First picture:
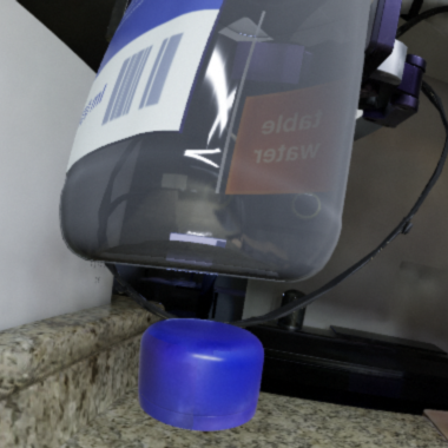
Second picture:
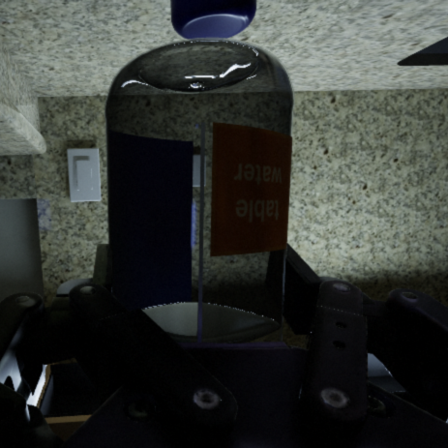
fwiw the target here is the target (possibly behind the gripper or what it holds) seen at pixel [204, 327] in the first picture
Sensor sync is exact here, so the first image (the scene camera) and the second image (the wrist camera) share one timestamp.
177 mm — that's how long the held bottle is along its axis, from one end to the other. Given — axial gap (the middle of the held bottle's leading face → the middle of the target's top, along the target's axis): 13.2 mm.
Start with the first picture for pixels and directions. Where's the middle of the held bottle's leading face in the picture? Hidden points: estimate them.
(189, 269)

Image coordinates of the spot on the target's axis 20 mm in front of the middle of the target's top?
(217, 244)

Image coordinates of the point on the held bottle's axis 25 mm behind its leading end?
(205, 169)

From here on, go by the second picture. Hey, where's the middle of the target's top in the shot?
(212, 29)

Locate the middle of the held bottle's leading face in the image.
(197, 67)

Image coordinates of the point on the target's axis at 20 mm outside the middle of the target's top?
(212, 87)

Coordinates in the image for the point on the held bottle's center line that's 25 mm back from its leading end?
(195, 137)

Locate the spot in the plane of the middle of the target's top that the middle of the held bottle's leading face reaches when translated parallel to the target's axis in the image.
(196, 28)

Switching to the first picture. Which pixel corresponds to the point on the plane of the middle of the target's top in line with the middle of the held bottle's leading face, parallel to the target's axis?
(182, 323)

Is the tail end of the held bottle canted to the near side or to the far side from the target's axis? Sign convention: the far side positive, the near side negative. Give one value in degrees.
1.1

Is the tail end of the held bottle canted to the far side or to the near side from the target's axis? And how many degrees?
far side, 1.1°

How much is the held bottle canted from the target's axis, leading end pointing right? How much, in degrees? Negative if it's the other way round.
1.3

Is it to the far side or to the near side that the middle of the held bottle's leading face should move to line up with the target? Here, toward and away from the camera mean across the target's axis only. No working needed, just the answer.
near side

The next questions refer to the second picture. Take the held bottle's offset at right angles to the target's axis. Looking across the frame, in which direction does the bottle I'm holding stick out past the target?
To the left.

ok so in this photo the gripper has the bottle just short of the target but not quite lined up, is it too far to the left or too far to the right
too far to the left
